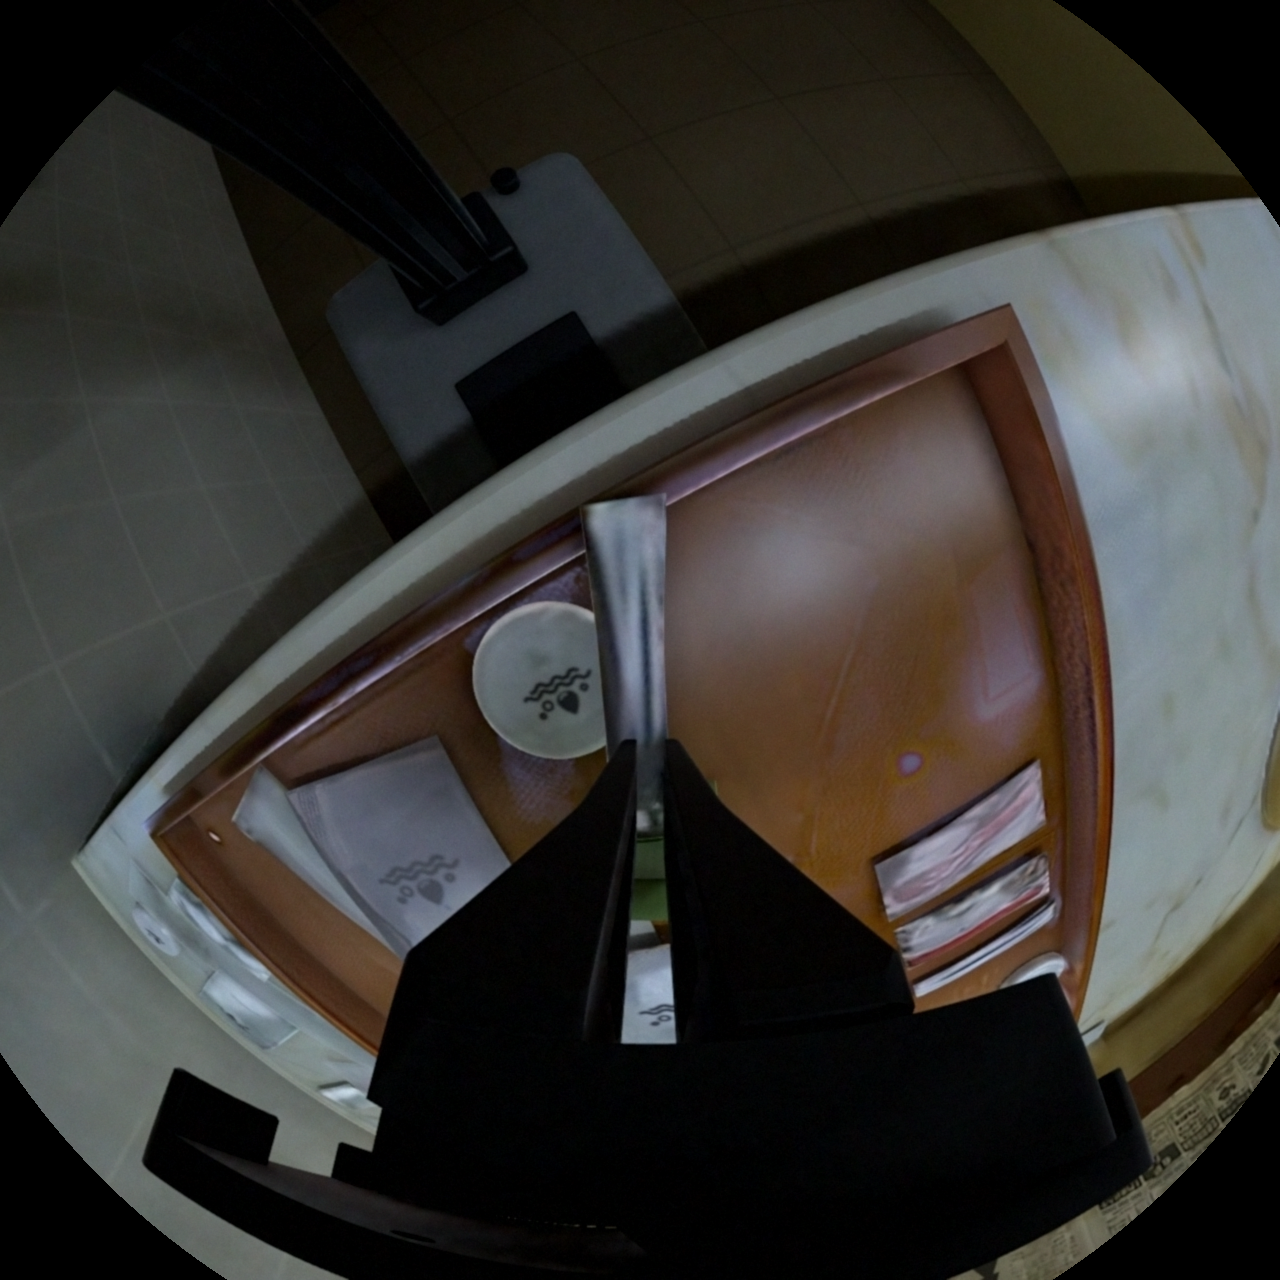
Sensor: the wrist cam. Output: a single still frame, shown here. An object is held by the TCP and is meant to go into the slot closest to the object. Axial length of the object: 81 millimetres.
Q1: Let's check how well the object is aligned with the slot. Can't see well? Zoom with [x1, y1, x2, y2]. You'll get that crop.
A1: [470, 630, 790, 950]
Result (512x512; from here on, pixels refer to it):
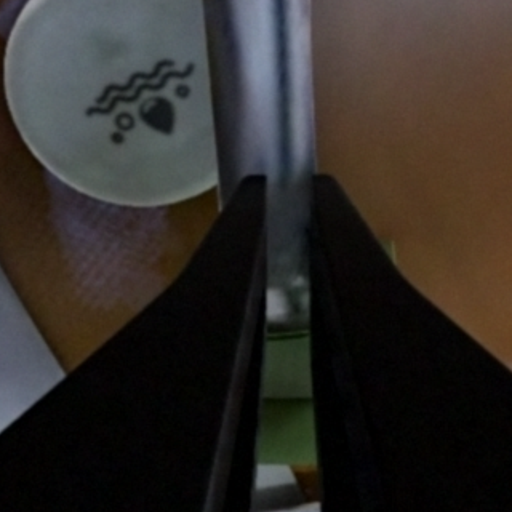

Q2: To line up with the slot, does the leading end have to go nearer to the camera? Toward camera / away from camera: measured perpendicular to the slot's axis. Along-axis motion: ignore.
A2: No

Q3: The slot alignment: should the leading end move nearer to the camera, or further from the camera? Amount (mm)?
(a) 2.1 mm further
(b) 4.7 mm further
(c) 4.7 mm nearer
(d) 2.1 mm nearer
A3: a

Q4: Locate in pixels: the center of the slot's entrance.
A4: (275, 330)

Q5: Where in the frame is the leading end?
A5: (278, 337)

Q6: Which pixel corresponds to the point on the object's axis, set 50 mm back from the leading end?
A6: (259, 29)

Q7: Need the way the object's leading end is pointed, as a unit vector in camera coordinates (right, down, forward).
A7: [0.05, 0.95, 0.30]

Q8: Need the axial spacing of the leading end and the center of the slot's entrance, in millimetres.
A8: 0.2 mm

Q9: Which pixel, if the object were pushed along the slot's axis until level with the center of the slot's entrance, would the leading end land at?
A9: (278, 338)
